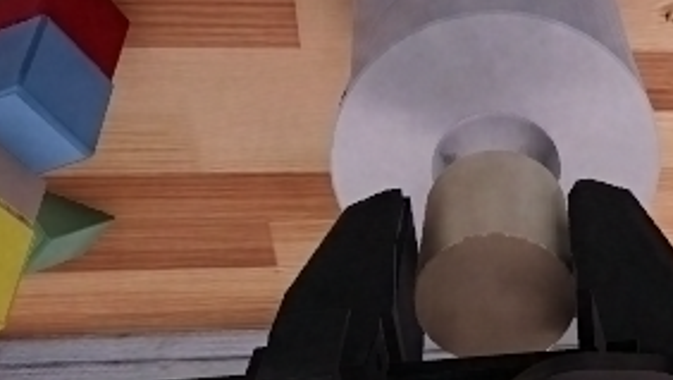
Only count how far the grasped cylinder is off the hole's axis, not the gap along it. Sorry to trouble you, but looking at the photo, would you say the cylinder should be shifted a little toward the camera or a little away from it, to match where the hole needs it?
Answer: away
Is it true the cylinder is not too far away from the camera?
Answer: Yes
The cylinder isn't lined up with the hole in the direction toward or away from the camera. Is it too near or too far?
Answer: Too near
